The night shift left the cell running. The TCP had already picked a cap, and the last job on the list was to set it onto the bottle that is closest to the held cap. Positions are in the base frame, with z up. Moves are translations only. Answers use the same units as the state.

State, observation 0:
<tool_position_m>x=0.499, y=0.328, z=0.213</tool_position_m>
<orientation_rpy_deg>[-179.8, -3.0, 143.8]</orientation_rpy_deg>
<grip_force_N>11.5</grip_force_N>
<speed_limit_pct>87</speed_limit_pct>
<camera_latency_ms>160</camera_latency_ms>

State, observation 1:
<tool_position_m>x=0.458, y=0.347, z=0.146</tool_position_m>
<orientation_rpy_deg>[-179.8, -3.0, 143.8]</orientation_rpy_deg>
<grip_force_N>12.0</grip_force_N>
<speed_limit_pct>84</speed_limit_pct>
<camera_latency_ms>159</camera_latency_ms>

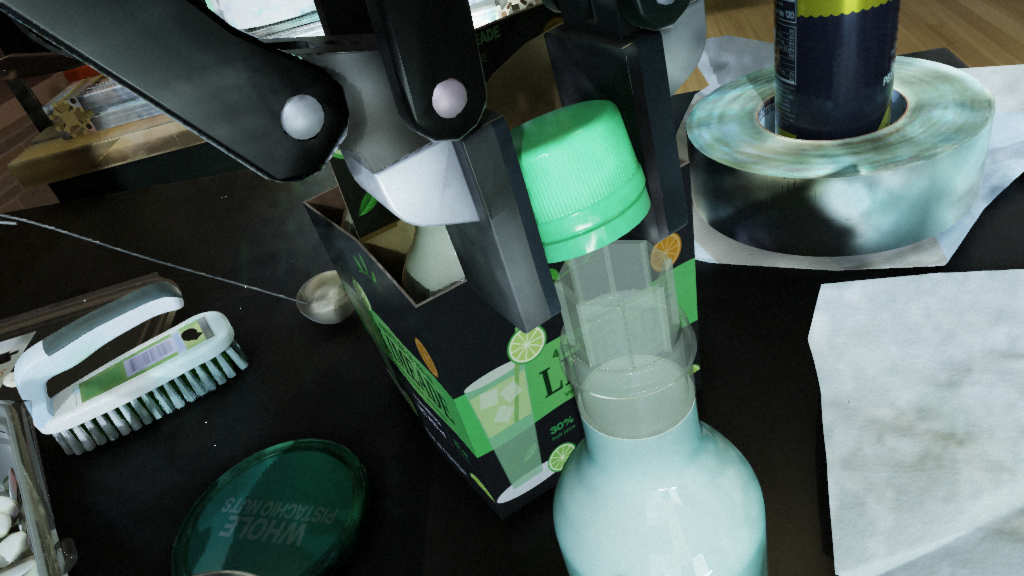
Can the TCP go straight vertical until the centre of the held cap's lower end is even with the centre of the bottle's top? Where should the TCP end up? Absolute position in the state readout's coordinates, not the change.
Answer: x=0.458, y=0.347, z=0.138

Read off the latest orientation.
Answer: [-179.8, -3.0, 143.8]

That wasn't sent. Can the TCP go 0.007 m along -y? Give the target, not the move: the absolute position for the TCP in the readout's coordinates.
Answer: x=0.458, y=0.340, z=0.146
